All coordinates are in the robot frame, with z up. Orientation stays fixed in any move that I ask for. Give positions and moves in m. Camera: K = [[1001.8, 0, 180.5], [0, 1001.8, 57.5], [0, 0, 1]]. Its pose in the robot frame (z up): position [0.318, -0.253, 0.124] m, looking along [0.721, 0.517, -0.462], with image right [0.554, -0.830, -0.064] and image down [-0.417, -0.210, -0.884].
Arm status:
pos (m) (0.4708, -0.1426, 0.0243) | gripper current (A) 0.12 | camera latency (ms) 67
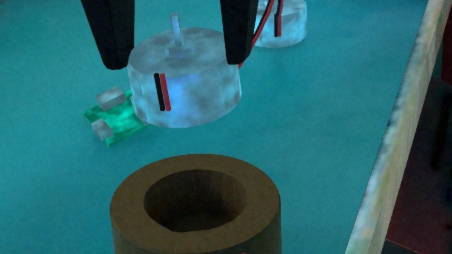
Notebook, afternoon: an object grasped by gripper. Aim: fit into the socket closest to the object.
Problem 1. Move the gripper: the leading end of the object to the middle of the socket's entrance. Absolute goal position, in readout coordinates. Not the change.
(0.4711, -0.1424, -0.0033)
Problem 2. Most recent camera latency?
67 ms
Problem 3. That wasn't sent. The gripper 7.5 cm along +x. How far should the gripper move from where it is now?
(0.0750, 0.0000, 0.0000)
